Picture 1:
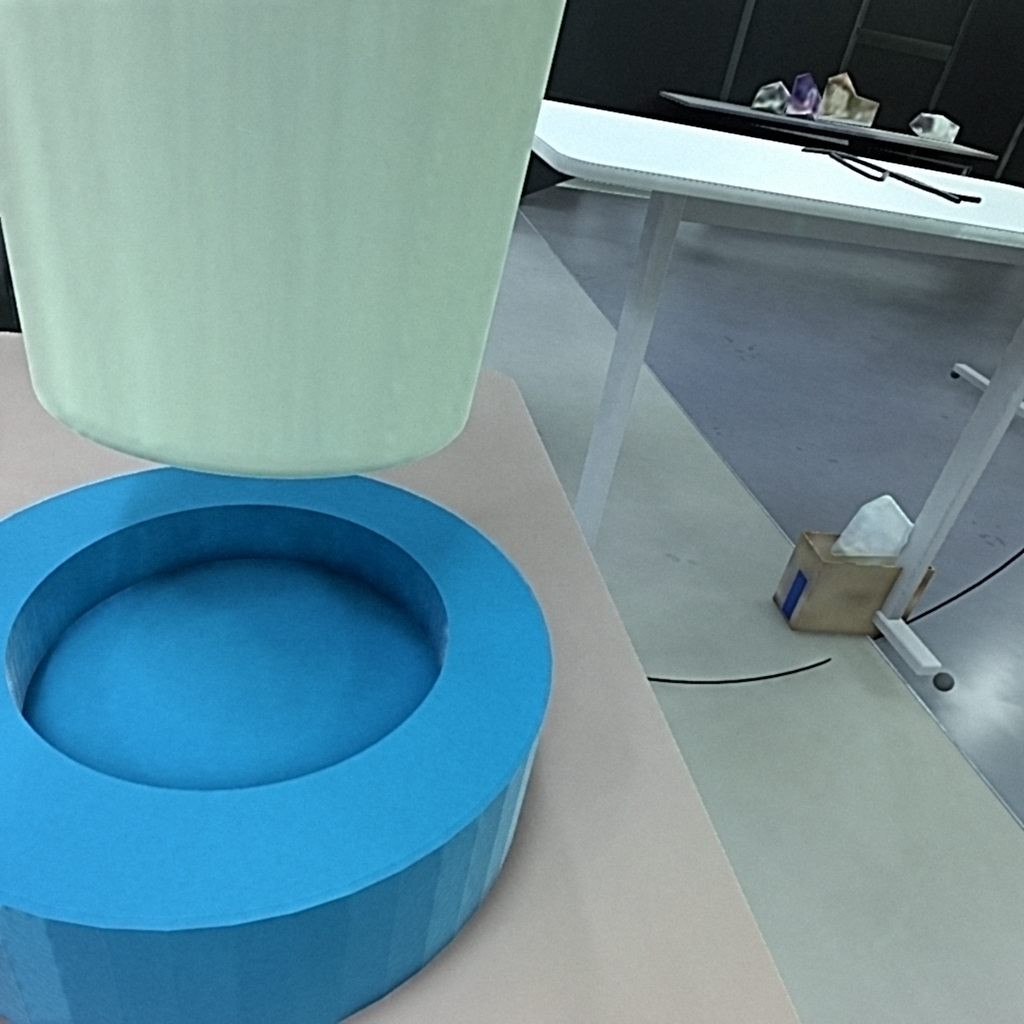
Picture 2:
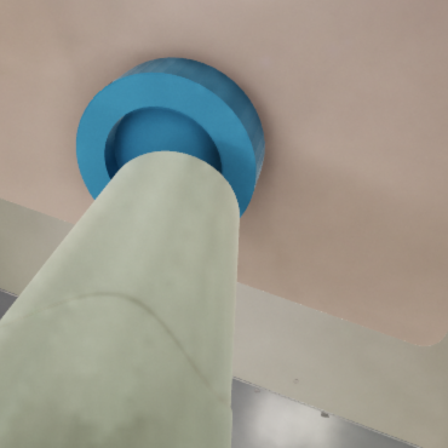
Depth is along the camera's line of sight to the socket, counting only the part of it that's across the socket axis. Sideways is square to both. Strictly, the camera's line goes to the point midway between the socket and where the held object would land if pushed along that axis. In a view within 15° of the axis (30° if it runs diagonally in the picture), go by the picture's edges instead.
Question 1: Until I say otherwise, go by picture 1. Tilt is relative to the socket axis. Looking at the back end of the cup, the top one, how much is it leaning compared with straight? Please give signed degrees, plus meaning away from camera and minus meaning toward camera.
+6°

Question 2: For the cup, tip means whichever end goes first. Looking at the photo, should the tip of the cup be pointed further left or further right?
It should be pointed further right.

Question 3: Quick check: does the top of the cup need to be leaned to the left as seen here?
Yes.

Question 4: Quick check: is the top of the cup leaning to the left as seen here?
No.

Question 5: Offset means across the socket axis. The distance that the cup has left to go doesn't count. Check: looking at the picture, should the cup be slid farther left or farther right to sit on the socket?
Farther left

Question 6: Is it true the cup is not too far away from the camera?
No

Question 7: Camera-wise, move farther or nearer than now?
Nearer

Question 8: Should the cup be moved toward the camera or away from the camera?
toward the camera
